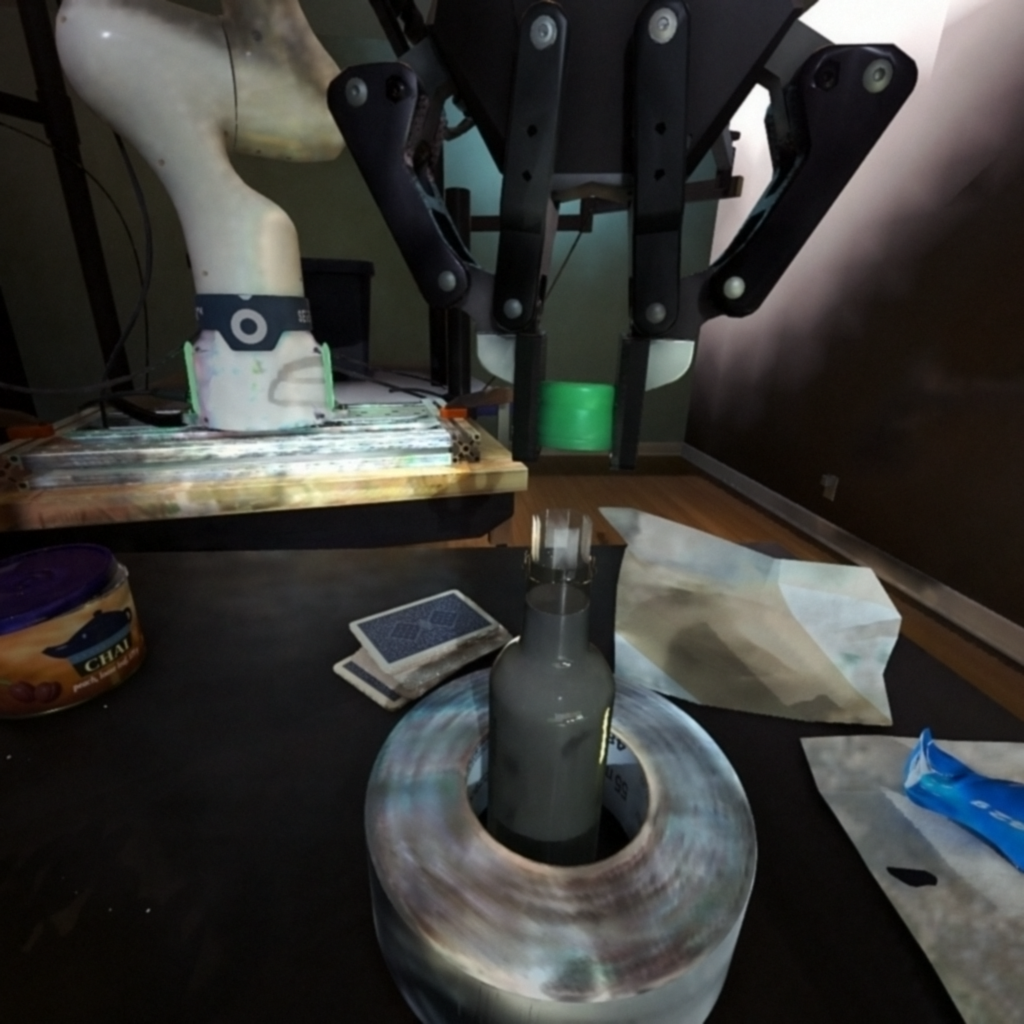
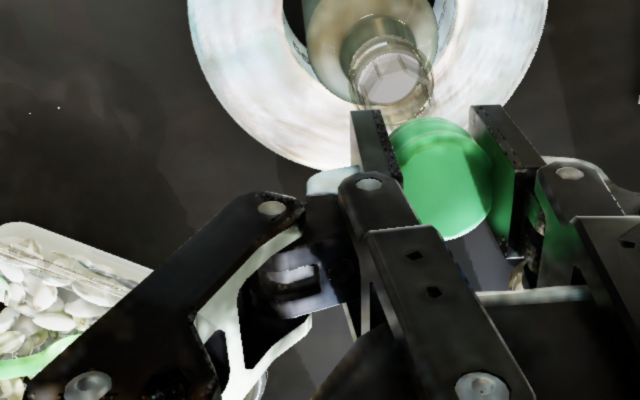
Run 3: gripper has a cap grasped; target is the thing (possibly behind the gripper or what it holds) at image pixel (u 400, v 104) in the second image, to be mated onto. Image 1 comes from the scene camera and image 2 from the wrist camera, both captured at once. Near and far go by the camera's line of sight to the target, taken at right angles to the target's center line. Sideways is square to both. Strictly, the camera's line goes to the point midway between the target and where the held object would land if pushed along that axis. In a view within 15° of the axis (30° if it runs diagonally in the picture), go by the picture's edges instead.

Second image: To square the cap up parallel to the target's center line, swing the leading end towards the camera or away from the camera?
towards
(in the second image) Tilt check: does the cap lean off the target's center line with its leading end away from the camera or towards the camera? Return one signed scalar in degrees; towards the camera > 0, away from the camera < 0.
-6
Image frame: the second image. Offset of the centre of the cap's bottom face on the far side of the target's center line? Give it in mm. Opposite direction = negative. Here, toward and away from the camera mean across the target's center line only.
6.6
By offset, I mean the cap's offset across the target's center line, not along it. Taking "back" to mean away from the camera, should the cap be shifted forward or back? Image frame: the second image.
forward
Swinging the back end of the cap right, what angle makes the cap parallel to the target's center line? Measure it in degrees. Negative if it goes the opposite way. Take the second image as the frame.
-3
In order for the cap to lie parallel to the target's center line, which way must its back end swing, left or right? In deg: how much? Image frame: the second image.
left, 3°
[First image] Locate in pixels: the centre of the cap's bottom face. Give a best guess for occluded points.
(573, 445)
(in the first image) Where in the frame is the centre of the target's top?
(562, 518)
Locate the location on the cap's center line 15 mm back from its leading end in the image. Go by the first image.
(577, 395)
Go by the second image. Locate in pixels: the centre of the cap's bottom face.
(426, 165)
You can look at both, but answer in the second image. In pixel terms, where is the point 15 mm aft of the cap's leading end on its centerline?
(439, 186)
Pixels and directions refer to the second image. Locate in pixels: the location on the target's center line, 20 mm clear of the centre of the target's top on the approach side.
(412, 131)
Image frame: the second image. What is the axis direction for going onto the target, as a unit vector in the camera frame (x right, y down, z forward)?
[-0.05, -0.47, 0.88]
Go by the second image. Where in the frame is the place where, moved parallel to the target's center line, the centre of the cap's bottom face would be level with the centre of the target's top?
(408, 125)
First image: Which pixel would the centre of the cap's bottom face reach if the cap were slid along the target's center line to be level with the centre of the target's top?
(568, 526)
